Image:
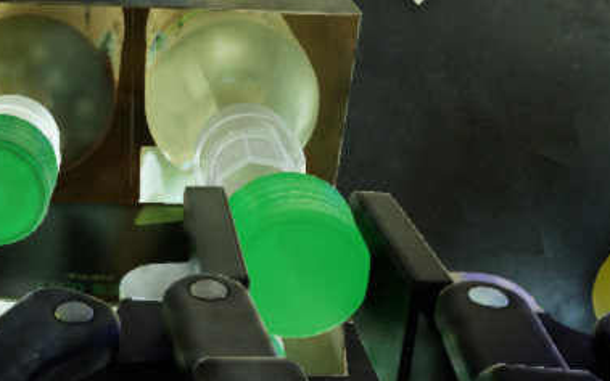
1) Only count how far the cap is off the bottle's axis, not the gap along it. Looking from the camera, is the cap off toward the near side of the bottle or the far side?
Near side
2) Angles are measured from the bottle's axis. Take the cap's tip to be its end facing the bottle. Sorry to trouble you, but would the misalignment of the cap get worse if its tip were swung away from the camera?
No
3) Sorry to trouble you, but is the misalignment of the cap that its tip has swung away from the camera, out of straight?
No
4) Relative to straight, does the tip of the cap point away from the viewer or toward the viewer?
toward
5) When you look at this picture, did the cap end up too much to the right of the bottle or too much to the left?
right
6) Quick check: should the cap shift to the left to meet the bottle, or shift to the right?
It should shift to the left.
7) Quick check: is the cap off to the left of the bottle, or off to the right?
It's off to the right.
